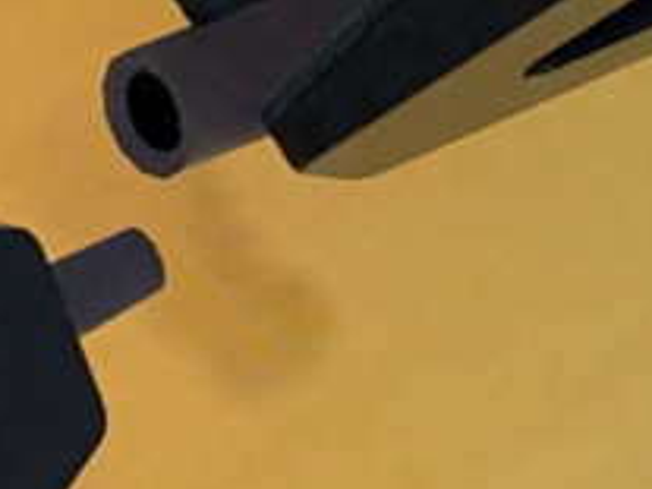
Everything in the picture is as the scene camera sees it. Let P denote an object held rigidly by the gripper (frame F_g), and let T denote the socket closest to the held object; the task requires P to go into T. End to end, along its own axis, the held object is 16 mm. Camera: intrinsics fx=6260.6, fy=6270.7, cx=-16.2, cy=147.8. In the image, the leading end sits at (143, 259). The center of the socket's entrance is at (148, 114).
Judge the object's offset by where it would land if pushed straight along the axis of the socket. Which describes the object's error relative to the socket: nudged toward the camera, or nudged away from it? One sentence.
It's nudged away from the camera.
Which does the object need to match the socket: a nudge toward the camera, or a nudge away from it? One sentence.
It needs a nudge toward the camera.
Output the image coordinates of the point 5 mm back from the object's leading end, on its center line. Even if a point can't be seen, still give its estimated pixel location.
(81, 291)
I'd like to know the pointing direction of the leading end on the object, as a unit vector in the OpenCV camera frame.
[0.78, -0.39, 0.48]
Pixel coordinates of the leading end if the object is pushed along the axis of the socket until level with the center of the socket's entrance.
(160, 253)
